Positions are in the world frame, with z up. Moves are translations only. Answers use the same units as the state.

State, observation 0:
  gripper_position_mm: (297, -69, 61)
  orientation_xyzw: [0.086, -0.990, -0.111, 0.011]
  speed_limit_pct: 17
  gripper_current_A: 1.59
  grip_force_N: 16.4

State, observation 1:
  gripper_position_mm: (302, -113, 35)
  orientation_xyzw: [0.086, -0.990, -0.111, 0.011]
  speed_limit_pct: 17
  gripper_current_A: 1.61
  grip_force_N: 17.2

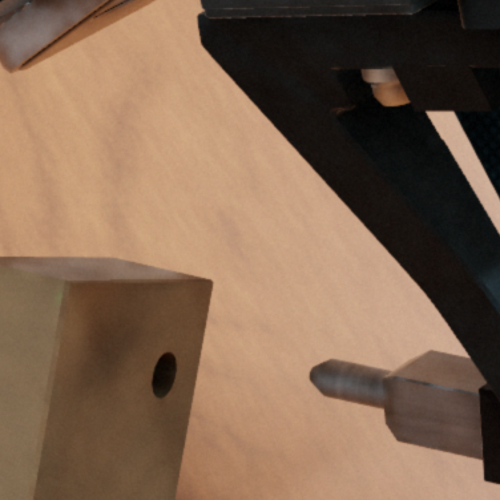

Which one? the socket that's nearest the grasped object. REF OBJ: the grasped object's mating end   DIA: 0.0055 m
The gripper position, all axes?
(302, -113, 35)
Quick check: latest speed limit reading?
17%
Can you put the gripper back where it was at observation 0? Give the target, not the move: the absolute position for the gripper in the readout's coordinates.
(297, -69, 61)
